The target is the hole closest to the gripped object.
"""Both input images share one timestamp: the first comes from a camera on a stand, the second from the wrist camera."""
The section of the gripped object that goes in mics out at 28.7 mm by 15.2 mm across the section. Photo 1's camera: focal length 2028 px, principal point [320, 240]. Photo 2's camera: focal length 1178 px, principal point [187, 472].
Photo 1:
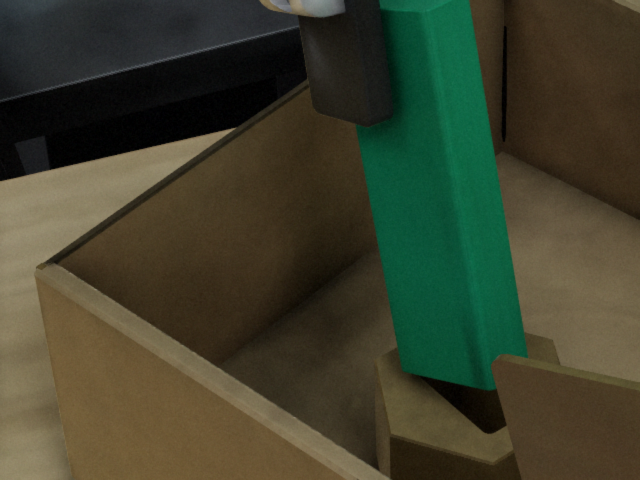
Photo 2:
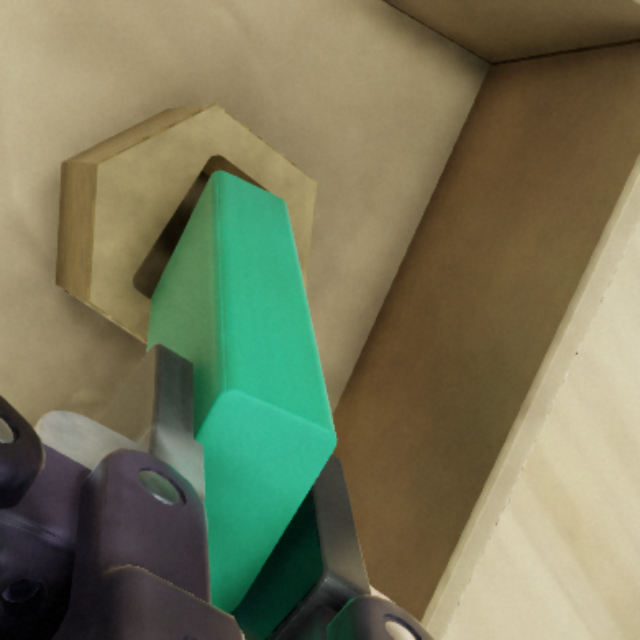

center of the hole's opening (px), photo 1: [473, 385]
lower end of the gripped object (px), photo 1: [465, 368]
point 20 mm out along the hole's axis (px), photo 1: [474, 323]
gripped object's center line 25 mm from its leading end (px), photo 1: [447, 270]
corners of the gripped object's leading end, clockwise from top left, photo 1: [398, 371], [439, 345], [533, 364], [492, 392]
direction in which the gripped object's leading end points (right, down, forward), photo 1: [0.19, 0.92, 0.35]
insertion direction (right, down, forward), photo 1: [0.04, 0.75, 0.66]
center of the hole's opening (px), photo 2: [204, 241]
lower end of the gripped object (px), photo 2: [217, 253]
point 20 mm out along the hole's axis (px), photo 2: [239, 249]
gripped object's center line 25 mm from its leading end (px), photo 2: [220, 304]
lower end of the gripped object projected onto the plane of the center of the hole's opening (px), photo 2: [208, 251]
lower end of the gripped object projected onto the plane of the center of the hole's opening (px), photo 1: [464, 386]
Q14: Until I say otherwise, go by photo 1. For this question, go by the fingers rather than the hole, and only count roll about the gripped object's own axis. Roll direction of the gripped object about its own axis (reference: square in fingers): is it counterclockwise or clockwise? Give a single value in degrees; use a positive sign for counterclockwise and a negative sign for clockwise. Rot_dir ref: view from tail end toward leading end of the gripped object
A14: +9.7
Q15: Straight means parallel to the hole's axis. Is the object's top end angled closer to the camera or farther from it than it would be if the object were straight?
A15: It's angled farther from the camera.
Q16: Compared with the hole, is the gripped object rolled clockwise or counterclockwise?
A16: counterclockwise
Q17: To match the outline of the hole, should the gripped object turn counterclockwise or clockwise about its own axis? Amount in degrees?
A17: 11.4° clockwise
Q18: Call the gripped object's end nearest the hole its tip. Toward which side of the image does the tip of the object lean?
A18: Right
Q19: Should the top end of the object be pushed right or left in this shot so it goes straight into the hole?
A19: Right.
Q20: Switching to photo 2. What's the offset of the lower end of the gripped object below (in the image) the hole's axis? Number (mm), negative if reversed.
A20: +2
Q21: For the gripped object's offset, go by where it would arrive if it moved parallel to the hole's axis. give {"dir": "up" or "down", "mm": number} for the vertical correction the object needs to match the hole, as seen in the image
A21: {"dir": "up", "mm": 2}
